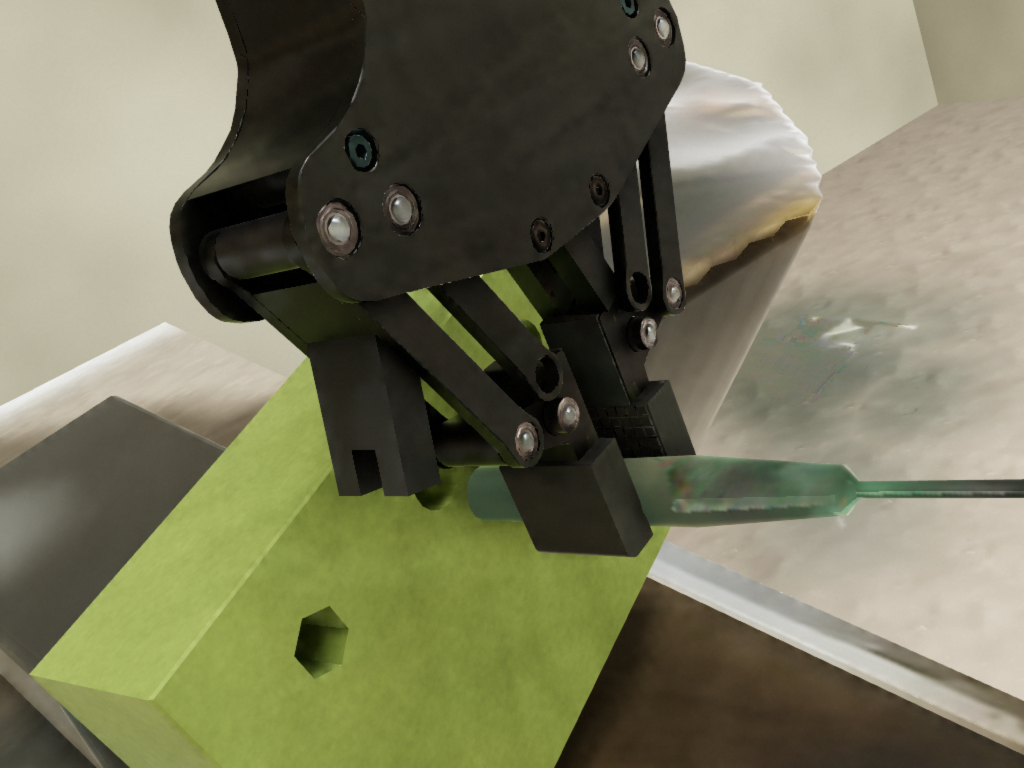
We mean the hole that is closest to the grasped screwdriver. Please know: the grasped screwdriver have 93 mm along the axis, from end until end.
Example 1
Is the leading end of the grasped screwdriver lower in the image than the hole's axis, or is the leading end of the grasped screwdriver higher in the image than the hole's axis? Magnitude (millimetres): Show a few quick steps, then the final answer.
Leading end at (481, 492), hole at (435, 478)
Gap along the axis ≈ 6.4 mm
Pushed straight in, it lands at (455, 492)
Its miss has a component of 14.9 px down in the image
Scale that way ≈ 5.52 px/mm
Offset = 14.9 / 5.52 = 2.7 mm
So: lower, 2.7 mm
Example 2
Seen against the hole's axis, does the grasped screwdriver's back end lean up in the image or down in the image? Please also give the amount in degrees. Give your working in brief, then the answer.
Leading end at (481, 492)
50 mm back along its center line: (729, 491)
If it were straight, that would be at (730, 491)
The difference has a component of 0.4 px down in the image
At about 6.7 px/mm, that's 0.4 / 6.7 = 0.1 mm
Its back end leans asin(0.1 / 50) = 0° that way
So: 0 degrees
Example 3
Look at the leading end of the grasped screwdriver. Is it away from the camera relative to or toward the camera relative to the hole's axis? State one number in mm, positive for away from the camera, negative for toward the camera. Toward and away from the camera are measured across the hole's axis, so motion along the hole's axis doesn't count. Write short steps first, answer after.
Leading end at (481, 492), hole at (435, 478)
Gap along the axis ≈ 6.4 mm
Pushed straight in, it lands at (455, 492)
Its miss has a component of 20.2 px away from the camera
Scale that way ≈ 3.81 px/mm
Offset = 20.2 / 3.81 = 5.3 mm
So: +5.3
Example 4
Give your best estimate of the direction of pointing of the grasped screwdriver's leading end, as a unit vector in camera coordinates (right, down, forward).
[-0.76, 0.07, 0.64]
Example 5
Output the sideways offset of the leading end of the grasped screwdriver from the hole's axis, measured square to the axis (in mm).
6.0 mm
